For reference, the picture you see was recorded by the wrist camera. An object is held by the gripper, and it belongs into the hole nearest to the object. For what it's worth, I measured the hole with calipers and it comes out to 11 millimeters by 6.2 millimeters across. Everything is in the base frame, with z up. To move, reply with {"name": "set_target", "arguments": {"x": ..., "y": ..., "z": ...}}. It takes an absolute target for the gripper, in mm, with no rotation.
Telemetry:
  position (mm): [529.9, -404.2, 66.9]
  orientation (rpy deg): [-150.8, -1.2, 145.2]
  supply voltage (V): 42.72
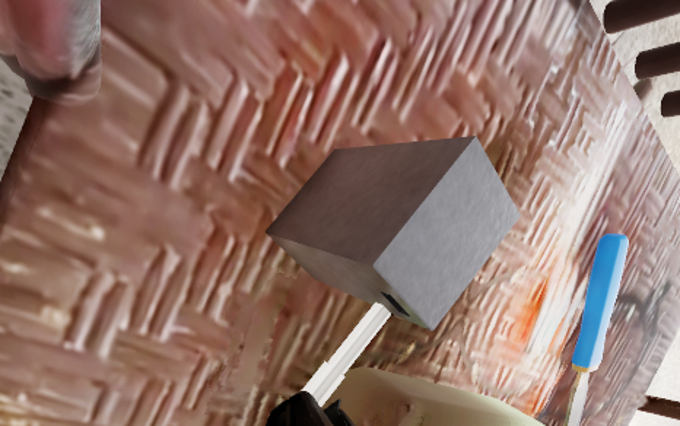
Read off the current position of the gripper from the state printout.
[529.9, -404.2, 66.9]
